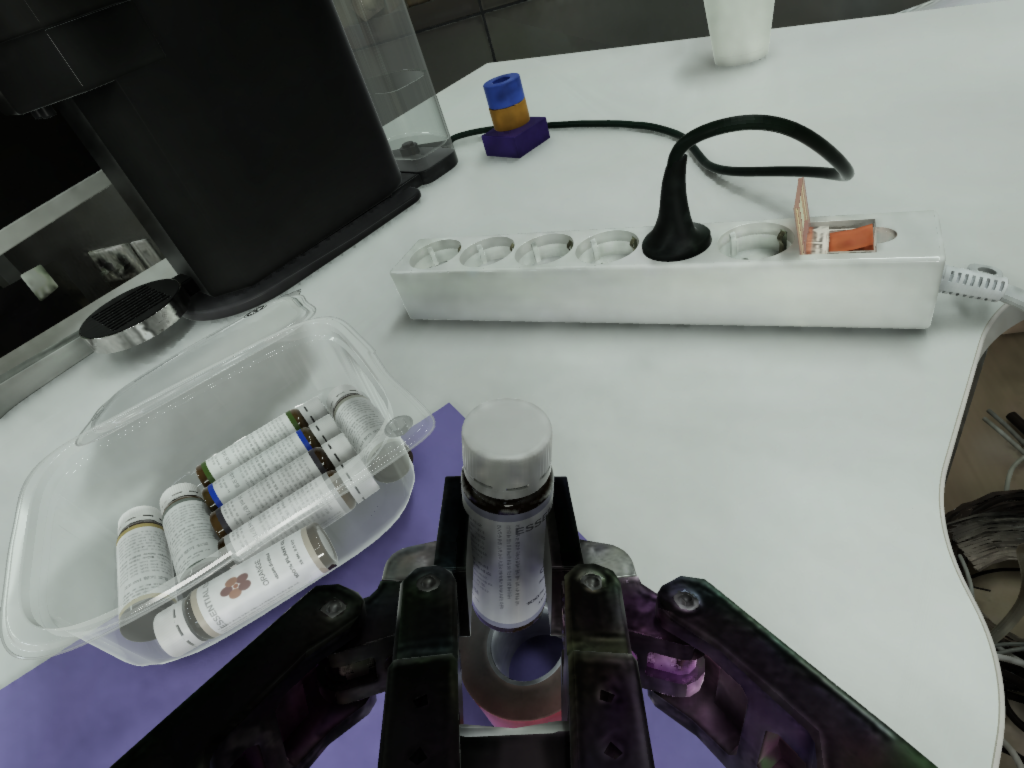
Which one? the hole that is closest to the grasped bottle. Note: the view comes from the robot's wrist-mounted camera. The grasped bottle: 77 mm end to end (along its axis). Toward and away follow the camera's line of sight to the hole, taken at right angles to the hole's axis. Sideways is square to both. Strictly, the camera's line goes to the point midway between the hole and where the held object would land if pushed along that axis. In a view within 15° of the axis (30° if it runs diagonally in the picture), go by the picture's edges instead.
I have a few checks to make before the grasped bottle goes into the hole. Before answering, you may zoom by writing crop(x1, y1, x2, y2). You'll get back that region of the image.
crop(300, 430, 630, 760)
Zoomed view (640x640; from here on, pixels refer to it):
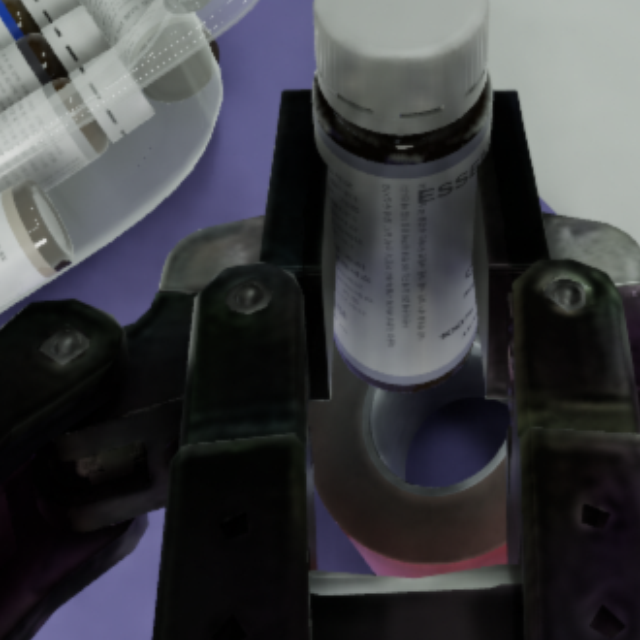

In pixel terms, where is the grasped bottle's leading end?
(405, 327)

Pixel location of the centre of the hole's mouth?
(441, 408)

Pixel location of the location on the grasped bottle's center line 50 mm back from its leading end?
(402, 134)

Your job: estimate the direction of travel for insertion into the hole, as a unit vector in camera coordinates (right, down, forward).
[0.26, 0.73, 0.63]

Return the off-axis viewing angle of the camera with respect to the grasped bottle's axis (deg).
29°

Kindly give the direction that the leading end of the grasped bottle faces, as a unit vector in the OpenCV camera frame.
[0.00, 0.76, 0.65]

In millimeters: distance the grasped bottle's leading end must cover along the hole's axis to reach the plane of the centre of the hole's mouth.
27.7 mm

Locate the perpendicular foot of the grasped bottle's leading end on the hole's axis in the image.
(400, 331)

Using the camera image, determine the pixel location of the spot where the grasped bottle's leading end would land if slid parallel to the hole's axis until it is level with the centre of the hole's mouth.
(445, 405)

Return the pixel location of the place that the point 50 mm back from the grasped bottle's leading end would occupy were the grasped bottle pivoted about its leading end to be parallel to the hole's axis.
(308, 143)

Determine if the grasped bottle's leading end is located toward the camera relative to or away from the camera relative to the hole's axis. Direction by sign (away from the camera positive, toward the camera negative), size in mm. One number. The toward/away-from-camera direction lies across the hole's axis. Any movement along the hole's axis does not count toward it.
0.2

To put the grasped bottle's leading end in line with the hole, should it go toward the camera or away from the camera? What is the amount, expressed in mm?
Toward, 0.2 mm

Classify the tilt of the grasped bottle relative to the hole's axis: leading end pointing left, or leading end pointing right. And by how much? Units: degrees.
Left, 13°

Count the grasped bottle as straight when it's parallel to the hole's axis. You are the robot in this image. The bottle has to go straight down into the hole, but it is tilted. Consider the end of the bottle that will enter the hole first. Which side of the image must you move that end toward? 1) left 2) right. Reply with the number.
2
